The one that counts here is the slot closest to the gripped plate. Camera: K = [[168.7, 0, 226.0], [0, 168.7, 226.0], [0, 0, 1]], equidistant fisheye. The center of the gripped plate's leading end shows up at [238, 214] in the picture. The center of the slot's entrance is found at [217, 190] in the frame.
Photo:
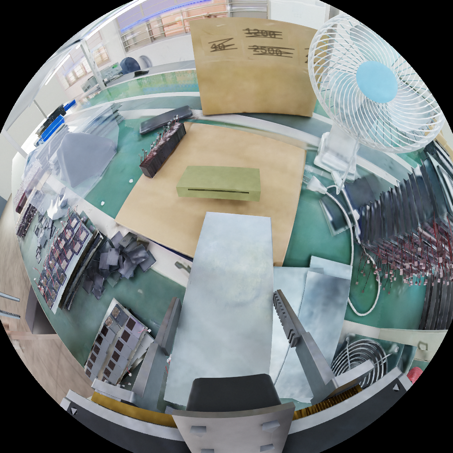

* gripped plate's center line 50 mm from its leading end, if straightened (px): [235, 249]
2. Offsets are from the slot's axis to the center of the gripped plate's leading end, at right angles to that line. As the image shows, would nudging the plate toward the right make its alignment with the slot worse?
Yes
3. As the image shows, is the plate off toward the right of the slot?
Yes
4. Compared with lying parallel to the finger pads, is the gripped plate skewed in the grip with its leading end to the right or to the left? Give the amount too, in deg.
right, 11 degrees
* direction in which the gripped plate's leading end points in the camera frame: [0.12, -0.76, 0.64]
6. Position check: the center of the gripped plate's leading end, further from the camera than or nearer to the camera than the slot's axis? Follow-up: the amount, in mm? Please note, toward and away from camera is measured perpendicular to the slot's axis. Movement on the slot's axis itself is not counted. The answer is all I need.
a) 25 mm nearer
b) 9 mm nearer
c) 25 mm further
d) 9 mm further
d
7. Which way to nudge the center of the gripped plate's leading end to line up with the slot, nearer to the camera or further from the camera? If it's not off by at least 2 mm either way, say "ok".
nearer
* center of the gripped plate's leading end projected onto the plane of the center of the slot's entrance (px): [239, 199]
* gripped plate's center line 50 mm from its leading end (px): [234, 249]
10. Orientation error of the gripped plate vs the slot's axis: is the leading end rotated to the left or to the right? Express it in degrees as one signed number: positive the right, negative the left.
0
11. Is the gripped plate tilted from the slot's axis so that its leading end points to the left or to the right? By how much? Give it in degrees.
0 degrees
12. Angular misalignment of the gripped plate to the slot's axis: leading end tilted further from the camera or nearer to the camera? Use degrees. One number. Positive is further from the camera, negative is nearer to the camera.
0
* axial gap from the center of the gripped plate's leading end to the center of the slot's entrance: 27 mm
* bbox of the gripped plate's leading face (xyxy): [206, 211, 270, 218]
